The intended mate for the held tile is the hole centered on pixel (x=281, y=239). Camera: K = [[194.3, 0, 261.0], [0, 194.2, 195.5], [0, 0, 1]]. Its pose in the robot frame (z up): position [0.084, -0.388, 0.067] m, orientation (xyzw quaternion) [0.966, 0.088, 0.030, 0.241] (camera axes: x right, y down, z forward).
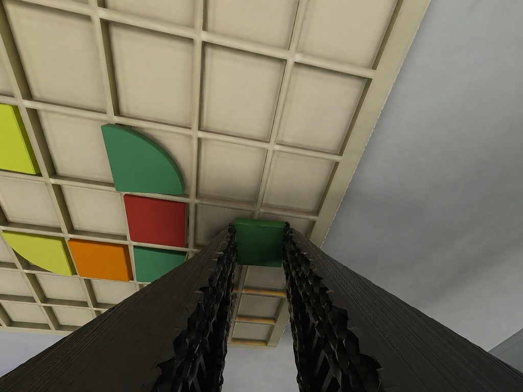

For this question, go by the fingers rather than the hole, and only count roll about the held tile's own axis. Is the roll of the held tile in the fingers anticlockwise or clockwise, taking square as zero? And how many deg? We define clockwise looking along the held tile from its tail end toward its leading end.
Clockwise, 6°
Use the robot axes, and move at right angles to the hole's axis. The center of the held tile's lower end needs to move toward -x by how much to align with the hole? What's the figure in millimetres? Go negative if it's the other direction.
-11.0
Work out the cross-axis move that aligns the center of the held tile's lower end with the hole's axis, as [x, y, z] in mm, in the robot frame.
[11.0, 2.3, 0.0]
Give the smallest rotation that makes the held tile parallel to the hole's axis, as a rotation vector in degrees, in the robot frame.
[0, 0, 0]
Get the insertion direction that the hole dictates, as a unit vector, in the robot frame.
[0.00, 0.00, -1.00]
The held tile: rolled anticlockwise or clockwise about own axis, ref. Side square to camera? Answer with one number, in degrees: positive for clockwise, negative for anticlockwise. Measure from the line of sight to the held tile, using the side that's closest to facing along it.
8
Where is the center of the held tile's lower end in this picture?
(259, 240)
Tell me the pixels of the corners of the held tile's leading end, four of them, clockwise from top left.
(235, 216), (289, 221), (280, 260), (232, 257)
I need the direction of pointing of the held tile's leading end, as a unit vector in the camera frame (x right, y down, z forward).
[-0.02, -0.47, 0.88]
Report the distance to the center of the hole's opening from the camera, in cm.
10.1 cm
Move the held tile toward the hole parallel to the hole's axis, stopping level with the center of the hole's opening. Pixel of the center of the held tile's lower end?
(259, 239)
